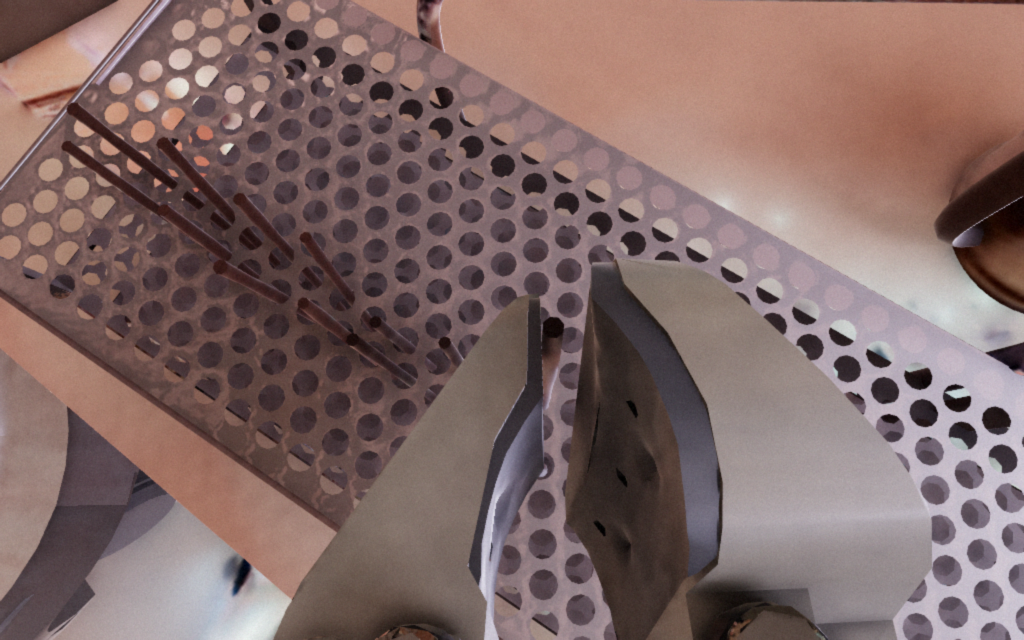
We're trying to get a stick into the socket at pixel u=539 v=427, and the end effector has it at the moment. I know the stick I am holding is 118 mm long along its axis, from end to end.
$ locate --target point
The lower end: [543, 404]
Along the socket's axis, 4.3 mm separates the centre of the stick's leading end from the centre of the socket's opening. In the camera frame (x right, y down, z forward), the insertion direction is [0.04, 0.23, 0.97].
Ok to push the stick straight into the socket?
No. Shift the stick 6.2 mm toward the bottom of the picture. Then guide it straight in.
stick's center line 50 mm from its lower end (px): [545, 386]
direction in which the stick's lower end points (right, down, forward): [0.03, 0.20, 0.98]
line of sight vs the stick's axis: 4.6 degrees
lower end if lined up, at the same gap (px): [539, 426]
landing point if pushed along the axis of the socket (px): [543, 406]
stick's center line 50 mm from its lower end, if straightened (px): [544, 380]
